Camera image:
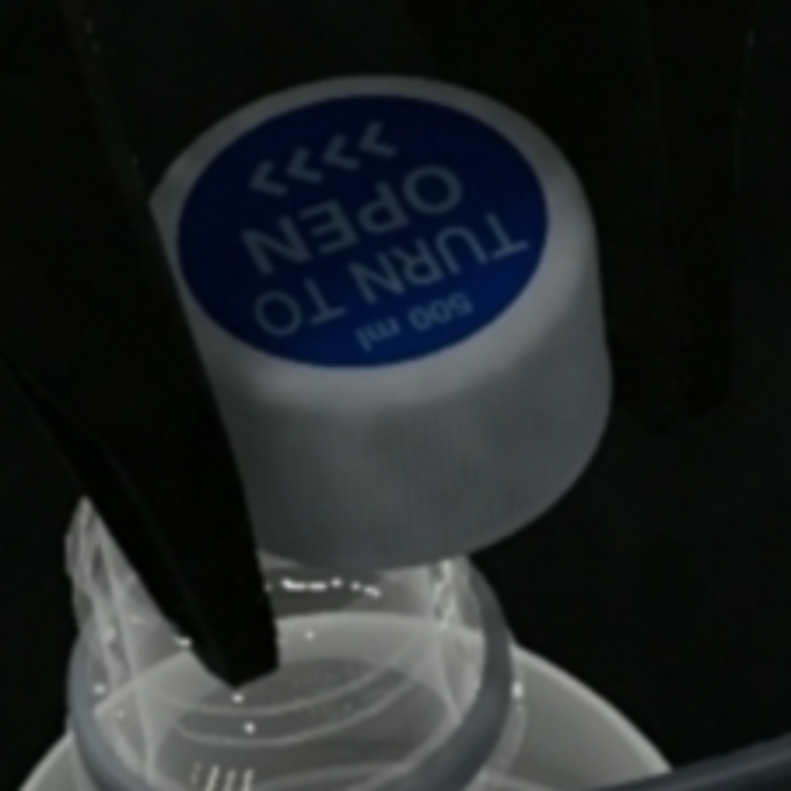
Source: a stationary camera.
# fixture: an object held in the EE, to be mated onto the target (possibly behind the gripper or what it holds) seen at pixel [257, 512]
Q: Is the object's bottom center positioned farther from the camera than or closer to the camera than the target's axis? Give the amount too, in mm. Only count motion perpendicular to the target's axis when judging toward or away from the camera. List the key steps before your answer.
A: Bottom at [381, 396], target at [257, 512]
Gap along the axis ≈ 8.3 mm
Pushed straight on, it lands at [395, 480]
Its miss has a component of 8.1 px farther from the camera
Scale that way ≈ 10.45 px/mm
Offset = 8.1 / 10.45 = 0.8 mm
Answer: farther, 0.8 mm

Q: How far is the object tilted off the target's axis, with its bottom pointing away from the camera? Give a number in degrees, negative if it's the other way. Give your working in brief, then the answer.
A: If it were straight, the object would be seen about 45° from end-on
It's seen about 42° from end-on
Its back end leans 45 - 42 = 3° closer to the camera, so its bottom points farther from the camera
Answer: +3

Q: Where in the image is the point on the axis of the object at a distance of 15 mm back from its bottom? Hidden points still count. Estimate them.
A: [363, 244]

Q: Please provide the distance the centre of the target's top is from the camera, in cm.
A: 42.1 cm

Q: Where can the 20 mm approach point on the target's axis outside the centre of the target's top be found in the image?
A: [218, 304]

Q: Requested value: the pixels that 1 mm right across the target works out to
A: 14.6

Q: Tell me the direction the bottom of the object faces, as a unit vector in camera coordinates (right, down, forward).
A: [0.08, 0.62, 0.78]

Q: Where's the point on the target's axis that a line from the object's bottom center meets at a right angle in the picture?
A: [241, 428]

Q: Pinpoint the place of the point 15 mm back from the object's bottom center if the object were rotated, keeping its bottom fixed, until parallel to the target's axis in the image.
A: [355, 236]
